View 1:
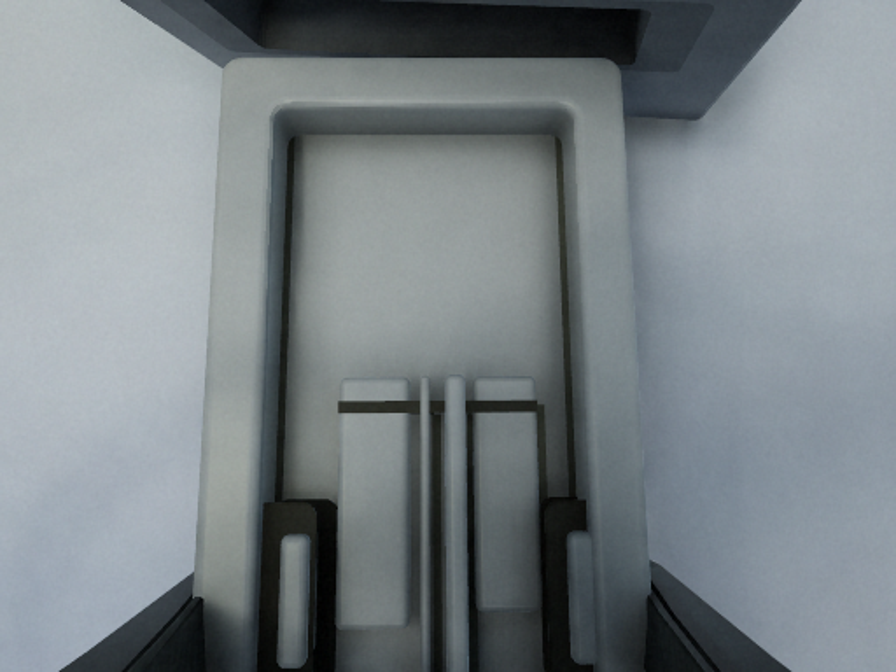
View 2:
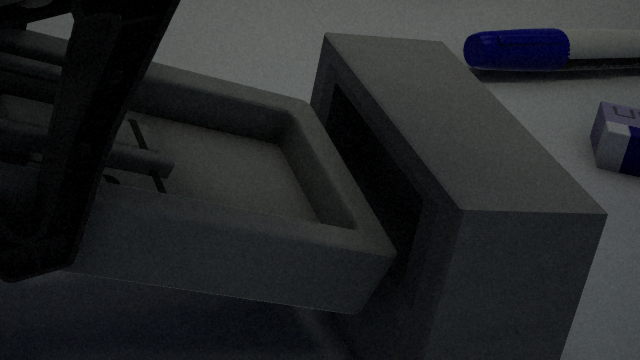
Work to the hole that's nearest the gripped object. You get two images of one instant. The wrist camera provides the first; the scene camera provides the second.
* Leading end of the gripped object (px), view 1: (423, 88)
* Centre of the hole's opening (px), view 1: (427, 32)
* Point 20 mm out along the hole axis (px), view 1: (414, 172)
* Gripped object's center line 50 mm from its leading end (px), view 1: (424, 405)
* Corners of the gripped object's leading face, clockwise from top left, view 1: (223, 53), (619, 54), (591, 116), (257, 116)
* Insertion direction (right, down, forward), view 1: [0.10, -0.99, -0.09]
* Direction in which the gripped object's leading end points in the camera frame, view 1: [-0.01, -0.98, 0.17]
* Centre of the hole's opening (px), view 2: (366, 175)
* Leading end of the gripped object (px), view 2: (334, 203)
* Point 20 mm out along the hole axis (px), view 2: (283, 172)
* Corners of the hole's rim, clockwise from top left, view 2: (335, 81), (424, 200), (402, 284), (319, 154)
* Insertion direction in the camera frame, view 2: [0.94, 0.03, 0.35]
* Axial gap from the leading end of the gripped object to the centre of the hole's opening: 5.5 mm
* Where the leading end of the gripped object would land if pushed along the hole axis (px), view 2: (356, 203)
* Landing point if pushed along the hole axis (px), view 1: (427, 52)
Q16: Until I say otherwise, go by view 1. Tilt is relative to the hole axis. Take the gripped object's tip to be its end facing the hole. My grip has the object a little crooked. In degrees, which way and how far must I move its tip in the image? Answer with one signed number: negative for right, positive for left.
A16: -5°
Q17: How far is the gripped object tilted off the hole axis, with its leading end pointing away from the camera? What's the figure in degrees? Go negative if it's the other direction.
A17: 15
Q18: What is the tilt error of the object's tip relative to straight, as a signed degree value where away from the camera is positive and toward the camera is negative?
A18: +15°
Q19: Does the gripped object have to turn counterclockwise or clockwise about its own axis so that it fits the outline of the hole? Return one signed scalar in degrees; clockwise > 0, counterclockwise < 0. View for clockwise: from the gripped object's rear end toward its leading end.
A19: -9
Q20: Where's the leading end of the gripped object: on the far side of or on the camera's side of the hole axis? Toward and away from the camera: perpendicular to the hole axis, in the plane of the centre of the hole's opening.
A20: Far side
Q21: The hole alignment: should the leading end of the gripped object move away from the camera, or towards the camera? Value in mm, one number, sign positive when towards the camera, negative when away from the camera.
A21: 8.5
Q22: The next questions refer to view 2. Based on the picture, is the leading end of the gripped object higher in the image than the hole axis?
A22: No
